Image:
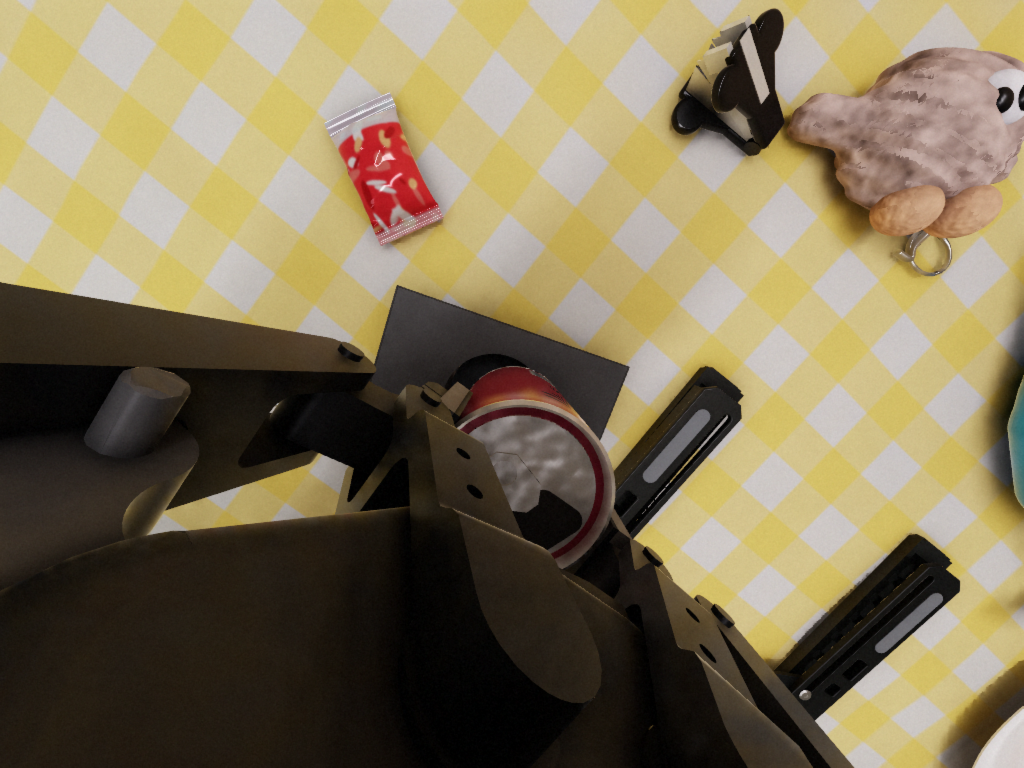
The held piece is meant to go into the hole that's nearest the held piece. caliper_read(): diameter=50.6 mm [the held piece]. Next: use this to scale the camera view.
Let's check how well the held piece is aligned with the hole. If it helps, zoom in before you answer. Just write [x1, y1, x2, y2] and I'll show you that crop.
[410, 300, 650, 540]
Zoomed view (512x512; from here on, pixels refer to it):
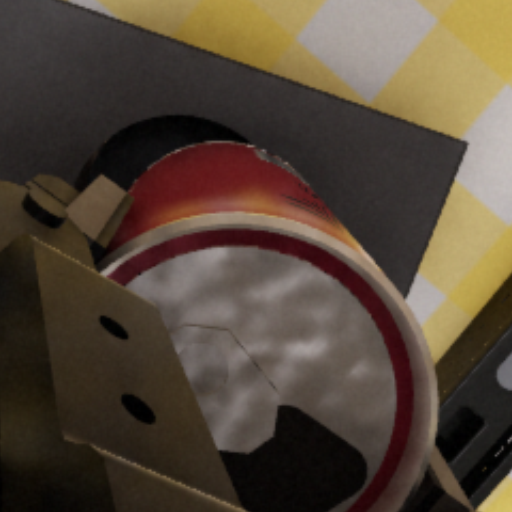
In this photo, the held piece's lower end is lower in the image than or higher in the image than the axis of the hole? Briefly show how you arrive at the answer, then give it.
Leading end at (220, 247), hole at (177, 224)
Gap along the axis ≈ 1.3 mm
Pushed straight in, it lands at (219, 246)
Its miss has a component of 22.1 px toward the bottom of the picture
Scale that way ≈ 4.14 px/mm
Offset = 22.1 / 4.14 = 5.3 mm
Answer: lower
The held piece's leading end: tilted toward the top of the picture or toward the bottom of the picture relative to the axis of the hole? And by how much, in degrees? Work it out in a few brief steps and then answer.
Leading end at (220, 247)
50 mm back along its center line: (226, 319)
If it were straight, that would be at (225, 322)
The difference has a component of 3.4 px toward the top of the picture
At about 5.66 px/mm, that's 3.4 / 5.66 = 0.6 mm
Its rear end leans asin(0.6 / 50) = 1° that way, so its leading end points toward the bottom of the picture
Answer: 1° down
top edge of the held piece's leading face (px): (220, 141)
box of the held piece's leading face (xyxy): [113, 141, 325, 349]
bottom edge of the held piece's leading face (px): (220, 349)
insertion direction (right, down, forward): [-0.02, -0.16, 0.99]
